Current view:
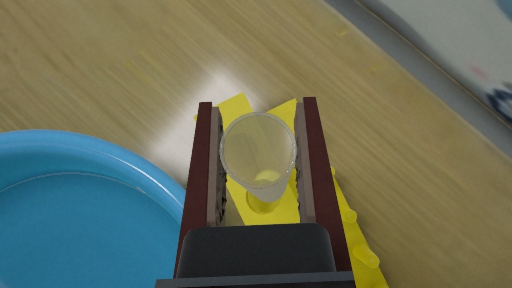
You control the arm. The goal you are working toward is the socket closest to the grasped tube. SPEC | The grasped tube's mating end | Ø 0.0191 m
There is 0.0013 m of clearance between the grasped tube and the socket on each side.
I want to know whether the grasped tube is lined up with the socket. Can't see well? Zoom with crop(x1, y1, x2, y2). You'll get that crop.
crop(220, 110, 330, 220)
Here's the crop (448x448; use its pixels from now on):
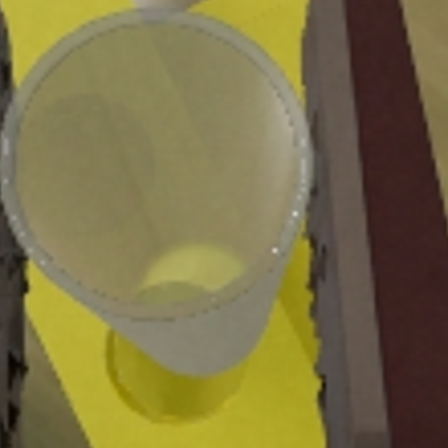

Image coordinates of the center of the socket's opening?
[175, 353]

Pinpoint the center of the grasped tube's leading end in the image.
[200, 309]

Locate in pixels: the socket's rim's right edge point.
[248, 353]

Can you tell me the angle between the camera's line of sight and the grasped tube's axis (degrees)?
3

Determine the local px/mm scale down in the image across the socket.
6.7

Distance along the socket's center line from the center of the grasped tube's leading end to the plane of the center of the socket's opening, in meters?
Can't tell exactly from nearly end-on: about 0.0000 to 0.0380 m. A look from the side would help.

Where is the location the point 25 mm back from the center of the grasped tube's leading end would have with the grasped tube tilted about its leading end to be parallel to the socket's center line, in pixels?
[195, 309]

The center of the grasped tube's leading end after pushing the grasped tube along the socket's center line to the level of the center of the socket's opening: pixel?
[202, 310]

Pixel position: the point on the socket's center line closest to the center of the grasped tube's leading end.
[172, 355]

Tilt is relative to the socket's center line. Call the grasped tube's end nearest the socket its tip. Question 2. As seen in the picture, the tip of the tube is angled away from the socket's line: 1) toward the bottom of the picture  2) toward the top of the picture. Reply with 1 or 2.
1

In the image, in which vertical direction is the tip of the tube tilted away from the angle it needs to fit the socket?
Down

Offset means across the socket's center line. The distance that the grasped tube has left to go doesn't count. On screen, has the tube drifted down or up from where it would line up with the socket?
Up

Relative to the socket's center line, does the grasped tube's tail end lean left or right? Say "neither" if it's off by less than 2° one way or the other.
neither

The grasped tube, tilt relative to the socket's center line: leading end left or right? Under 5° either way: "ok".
ok

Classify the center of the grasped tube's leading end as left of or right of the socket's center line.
Right
